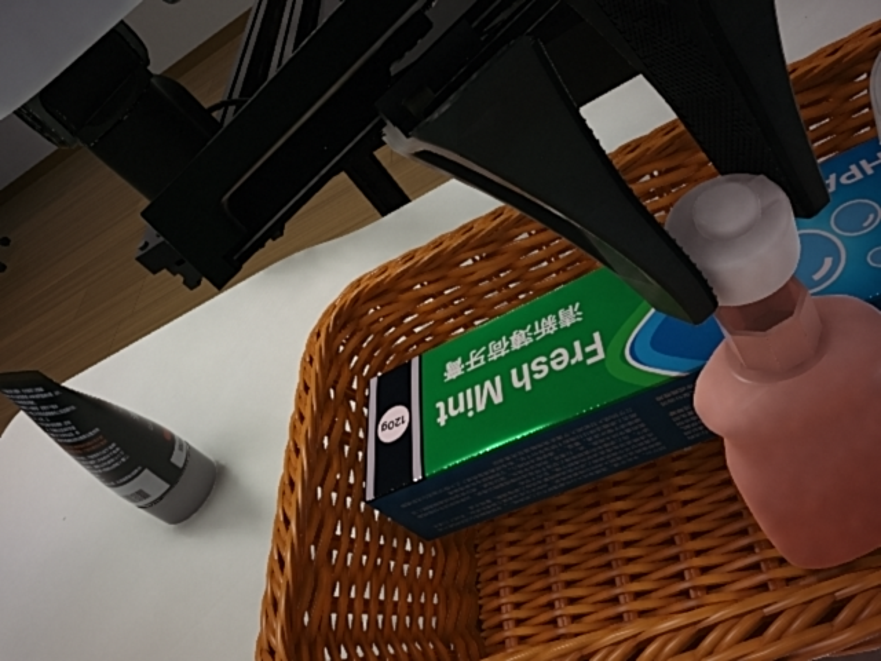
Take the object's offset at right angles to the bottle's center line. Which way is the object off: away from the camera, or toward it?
away
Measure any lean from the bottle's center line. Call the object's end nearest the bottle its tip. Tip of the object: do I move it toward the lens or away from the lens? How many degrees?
Toward the lens, 8°
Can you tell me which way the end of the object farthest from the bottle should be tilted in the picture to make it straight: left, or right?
Left
